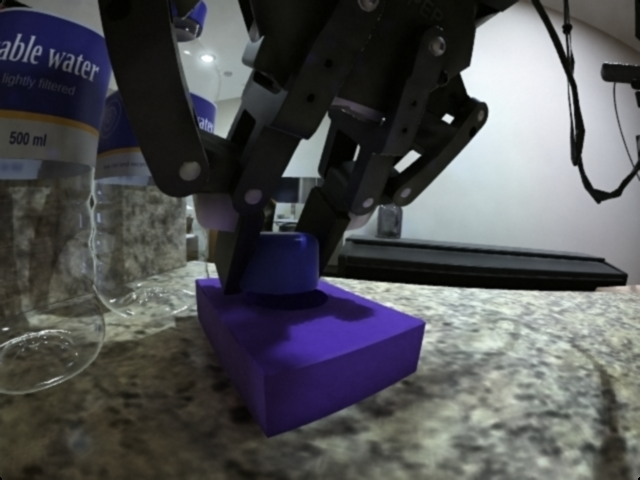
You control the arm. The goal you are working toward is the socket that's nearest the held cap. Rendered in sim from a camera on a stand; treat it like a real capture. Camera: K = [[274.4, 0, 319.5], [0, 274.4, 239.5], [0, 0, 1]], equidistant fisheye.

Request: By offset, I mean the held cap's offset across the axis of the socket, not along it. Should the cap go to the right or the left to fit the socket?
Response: It should go to the right.

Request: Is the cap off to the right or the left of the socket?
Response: It's off to the left.

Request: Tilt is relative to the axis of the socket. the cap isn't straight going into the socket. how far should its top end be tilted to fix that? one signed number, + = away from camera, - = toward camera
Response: -3°

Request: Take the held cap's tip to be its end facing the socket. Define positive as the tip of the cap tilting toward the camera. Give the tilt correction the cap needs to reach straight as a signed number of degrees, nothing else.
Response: -3
